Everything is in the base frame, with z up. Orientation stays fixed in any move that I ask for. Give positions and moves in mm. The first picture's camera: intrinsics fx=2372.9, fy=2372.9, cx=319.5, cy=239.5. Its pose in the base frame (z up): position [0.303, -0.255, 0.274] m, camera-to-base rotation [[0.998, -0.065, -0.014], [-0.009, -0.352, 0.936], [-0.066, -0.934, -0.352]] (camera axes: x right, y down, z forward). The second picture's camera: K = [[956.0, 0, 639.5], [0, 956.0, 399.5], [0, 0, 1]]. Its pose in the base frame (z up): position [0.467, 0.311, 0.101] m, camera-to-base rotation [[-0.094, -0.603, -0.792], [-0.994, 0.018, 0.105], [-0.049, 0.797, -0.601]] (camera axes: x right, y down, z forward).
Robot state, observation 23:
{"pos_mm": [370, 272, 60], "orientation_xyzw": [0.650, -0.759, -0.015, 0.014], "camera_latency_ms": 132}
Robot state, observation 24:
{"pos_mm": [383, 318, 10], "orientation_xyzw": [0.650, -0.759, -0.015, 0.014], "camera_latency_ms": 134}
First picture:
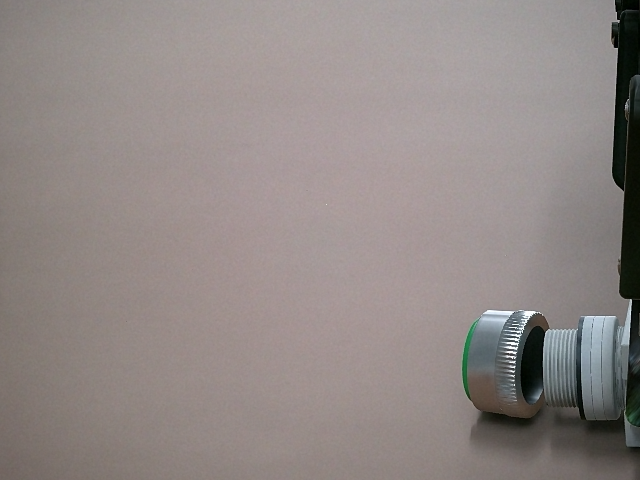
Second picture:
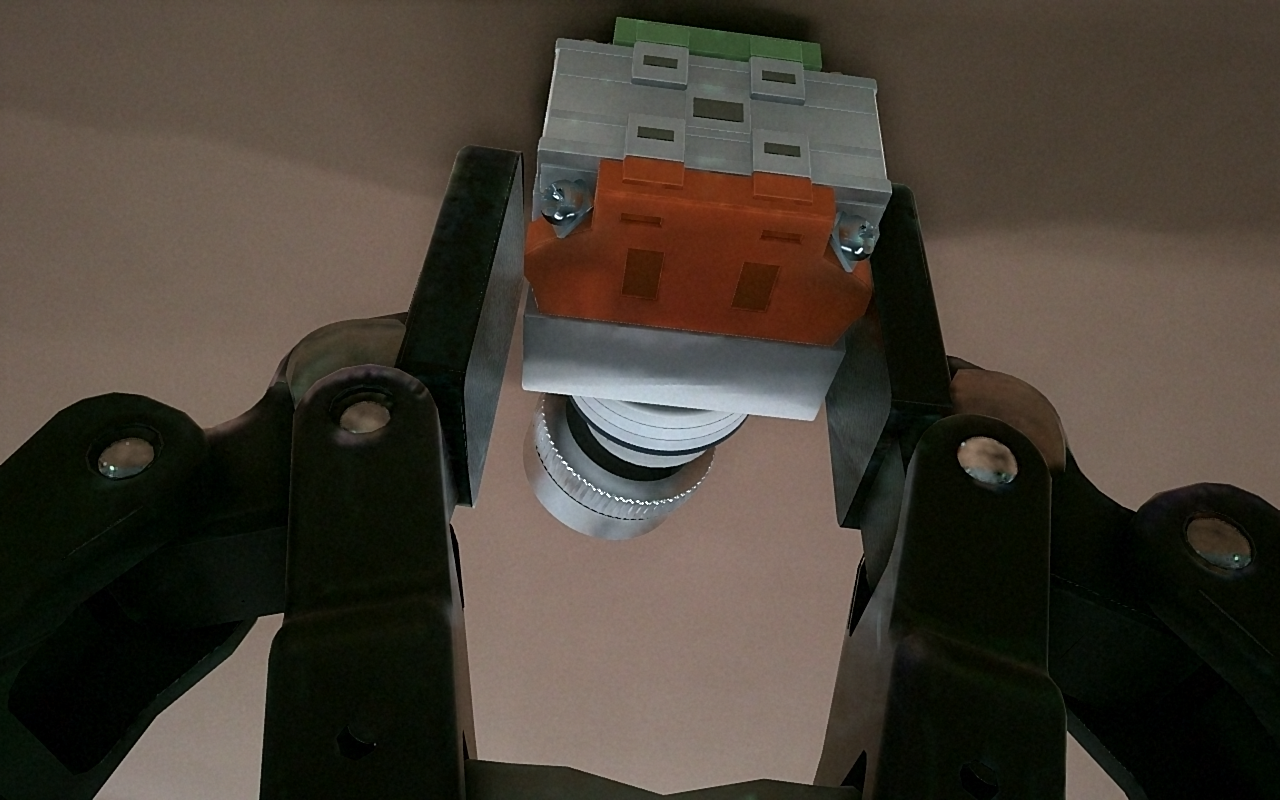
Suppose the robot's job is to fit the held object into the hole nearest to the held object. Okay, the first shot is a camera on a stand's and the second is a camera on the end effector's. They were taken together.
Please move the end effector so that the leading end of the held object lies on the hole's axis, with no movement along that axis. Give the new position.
[384, 320, 10]

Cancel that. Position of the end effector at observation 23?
[370, 272, 60]

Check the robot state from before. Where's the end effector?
[383, 318, 10]

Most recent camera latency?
134 ms
